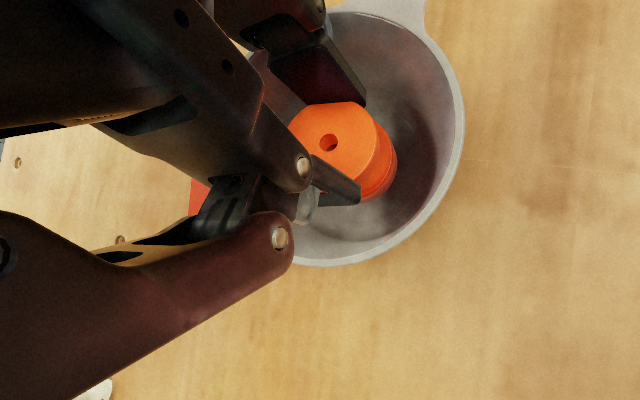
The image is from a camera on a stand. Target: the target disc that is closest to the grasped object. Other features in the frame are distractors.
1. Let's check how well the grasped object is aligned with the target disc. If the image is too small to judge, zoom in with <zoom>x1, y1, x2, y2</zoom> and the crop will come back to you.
<zoom>230, 40, 430, 240</zoom>
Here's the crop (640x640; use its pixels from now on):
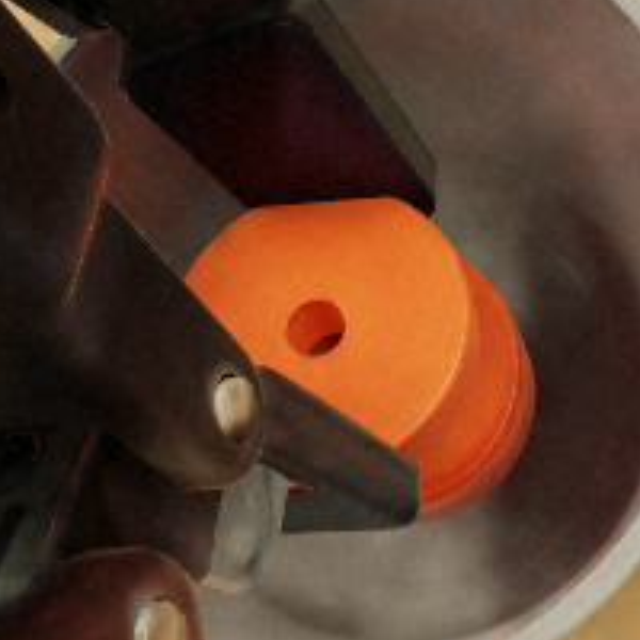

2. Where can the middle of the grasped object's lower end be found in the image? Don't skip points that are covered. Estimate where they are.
(330, 358)

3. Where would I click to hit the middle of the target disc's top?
(379, 373)

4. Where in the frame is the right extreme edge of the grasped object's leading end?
(480, 348)

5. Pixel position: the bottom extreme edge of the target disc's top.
(381, 513)

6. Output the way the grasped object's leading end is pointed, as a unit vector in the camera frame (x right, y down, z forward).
[0.28, 0.25, 0.93]

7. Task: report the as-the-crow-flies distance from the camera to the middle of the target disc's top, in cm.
13.6 cm

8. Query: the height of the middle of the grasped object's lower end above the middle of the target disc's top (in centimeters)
0.9 cm

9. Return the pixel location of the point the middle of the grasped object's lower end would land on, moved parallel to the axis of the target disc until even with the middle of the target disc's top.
(350, 374)

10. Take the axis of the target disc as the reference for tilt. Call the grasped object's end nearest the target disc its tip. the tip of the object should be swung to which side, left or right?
right

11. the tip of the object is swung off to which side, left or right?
left

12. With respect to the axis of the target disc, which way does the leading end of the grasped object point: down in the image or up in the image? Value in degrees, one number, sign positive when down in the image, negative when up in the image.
8

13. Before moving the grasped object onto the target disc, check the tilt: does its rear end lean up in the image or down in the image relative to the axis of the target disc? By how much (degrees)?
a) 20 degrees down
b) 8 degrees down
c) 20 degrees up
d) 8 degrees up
d
